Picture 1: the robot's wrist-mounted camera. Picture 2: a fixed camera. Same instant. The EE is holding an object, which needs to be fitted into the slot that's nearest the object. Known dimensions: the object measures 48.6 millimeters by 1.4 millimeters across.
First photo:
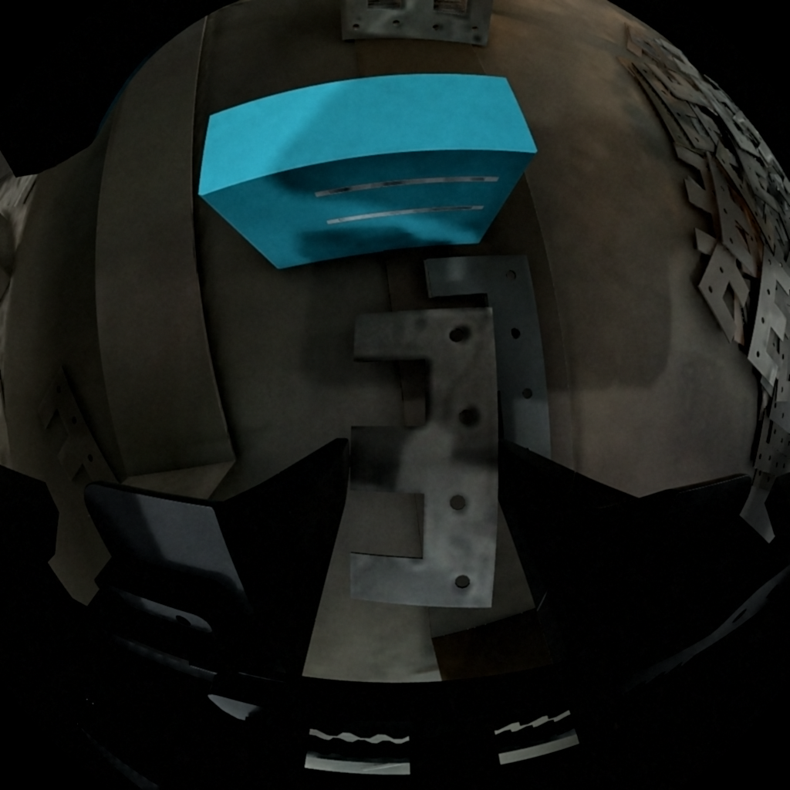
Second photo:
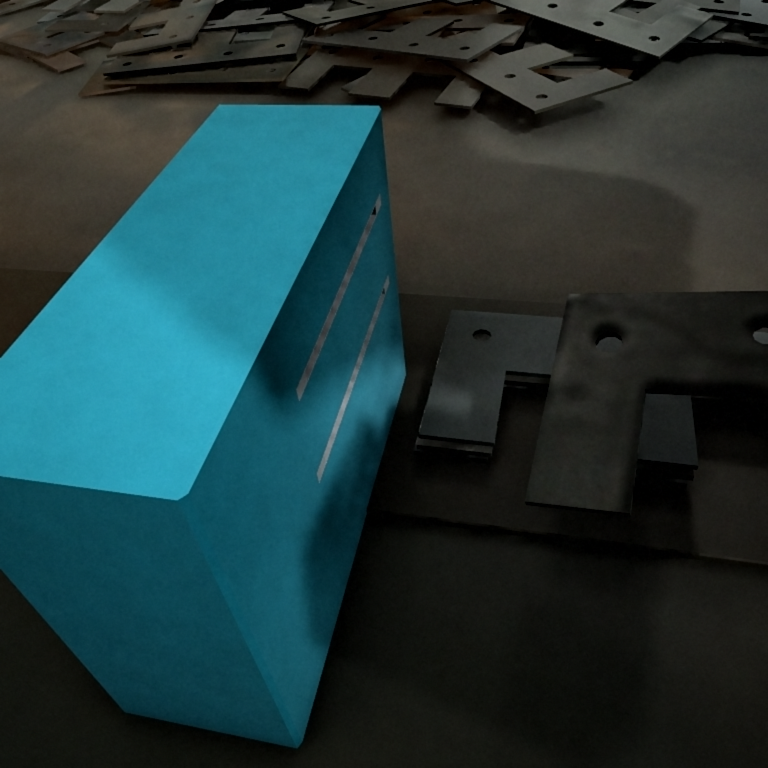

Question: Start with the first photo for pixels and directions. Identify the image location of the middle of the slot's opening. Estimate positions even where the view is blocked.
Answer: [406, 211]

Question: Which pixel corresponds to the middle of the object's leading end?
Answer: [422, 310]

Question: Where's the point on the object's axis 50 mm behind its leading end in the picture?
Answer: [422, 456]

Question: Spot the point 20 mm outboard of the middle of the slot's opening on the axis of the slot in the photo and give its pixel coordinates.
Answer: [414, 260]

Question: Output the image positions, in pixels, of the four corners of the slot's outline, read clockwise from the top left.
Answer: [338, 219], [472, 206], [471, 209], [339, 221]

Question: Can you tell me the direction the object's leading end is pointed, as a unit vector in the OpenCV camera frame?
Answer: [0.01, -0.99, 0.16]

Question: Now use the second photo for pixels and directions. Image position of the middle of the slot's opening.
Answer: [358, 364]

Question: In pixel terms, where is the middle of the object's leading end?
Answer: [548, 390]

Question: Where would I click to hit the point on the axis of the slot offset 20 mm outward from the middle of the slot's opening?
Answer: [456, 373]

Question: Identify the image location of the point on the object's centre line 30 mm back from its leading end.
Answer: [719, 398]

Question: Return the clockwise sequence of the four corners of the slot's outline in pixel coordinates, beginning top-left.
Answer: [384, 286], [385, 294], [325, 462], [324, 454]

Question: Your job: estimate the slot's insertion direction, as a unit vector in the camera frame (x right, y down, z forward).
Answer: [-0.97, -0.09, 0.22]

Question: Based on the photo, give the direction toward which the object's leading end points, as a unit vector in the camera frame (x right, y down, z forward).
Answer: [-0.90, -0.04, 0.44]

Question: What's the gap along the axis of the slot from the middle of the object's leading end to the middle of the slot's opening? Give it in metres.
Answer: 0.0378 m

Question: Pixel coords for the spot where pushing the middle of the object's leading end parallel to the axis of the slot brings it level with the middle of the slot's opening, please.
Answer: [360, 373]

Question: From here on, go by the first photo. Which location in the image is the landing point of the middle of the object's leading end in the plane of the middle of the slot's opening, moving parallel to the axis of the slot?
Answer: [407, 215]

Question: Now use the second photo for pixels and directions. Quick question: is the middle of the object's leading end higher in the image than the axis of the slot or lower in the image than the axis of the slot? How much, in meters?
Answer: lower, 0.0018 m

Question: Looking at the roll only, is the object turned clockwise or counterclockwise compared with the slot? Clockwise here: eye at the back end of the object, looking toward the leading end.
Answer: counterclockwise

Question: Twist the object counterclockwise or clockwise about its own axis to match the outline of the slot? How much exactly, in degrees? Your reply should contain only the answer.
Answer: clockwise, 11°

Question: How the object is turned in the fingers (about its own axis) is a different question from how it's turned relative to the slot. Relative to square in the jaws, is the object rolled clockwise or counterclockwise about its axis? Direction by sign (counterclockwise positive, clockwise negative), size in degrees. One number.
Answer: 12

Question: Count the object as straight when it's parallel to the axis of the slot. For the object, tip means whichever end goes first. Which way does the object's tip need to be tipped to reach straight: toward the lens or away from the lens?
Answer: Toward the lens, by 14°.

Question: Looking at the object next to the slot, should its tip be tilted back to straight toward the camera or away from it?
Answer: Its tip should be tilted back toward the camera.

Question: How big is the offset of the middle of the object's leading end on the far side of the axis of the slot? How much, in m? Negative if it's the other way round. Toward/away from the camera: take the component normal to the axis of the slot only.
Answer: 0.0025

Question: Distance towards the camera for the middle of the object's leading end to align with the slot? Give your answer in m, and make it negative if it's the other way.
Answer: 0.0025

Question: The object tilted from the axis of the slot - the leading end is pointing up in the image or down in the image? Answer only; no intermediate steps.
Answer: down

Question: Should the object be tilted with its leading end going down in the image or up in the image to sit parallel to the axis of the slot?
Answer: up

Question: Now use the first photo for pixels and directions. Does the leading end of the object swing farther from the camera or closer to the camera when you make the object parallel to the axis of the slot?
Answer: closer

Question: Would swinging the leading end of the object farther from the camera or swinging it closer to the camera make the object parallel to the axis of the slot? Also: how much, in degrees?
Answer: closer, 13°
